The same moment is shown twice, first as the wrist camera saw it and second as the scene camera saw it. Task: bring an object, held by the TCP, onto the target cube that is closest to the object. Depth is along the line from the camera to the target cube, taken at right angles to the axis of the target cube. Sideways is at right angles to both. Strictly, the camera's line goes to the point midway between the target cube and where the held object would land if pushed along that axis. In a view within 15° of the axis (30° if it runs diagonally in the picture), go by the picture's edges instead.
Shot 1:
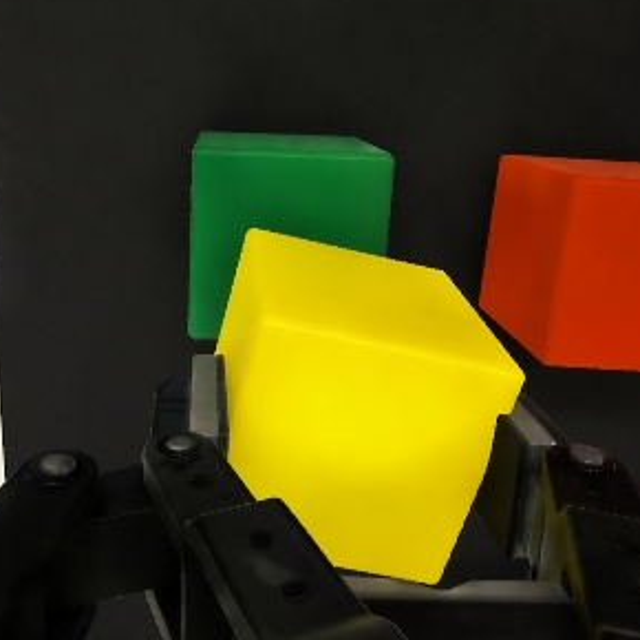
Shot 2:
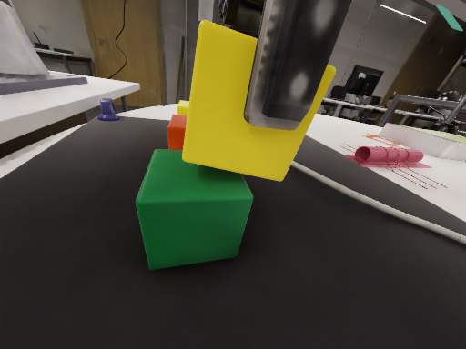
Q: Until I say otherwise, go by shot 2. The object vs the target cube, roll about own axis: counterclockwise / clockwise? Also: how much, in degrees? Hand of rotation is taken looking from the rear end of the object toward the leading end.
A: 11.2 degrees clockwise
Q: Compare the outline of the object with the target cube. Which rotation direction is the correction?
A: Counterclockwise
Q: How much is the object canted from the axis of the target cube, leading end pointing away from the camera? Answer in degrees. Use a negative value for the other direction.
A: -2.1
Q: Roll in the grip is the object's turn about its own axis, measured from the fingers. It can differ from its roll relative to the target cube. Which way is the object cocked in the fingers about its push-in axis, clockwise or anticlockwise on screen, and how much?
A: clockwise, 11.4°
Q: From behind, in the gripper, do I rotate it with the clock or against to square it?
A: against
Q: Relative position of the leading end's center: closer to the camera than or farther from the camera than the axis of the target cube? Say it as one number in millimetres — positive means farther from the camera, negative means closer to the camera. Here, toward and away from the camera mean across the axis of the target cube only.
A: +12.3
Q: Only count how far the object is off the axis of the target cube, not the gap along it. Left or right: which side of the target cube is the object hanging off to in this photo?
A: right
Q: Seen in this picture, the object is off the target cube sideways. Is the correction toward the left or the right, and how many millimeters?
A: Toward the left, 18.7 mm
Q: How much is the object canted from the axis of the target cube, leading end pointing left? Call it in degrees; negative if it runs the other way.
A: +6.2
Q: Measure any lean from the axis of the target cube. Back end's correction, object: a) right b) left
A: b
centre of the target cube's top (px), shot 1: x=289, y=250
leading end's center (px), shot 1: x=319, y=338
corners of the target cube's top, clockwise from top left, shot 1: x=192, y=147, x=397, y=154, x=379, y=347, x=187, y=341
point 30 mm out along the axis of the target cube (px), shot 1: x=302, y=284
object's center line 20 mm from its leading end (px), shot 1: x=332, y=380
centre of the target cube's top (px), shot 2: x=197, y=168
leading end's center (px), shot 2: x=232, y=153
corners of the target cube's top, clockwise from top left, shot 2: x=154, y=147, x=231, y=151, x=255, y=196, x=133, y=201
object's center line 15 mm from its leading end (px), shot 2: x=239, y=128
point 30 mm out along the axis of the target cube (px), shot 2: x=200, y=110
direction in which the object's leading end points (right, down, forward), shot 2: [-0.26, 0.85, 0.47]
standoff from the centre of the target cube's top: 6.1 mm
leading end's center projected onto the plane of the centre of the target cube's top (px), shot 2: x=230, y=162
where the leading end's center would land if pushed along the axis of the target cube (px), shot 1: x=316, y=330
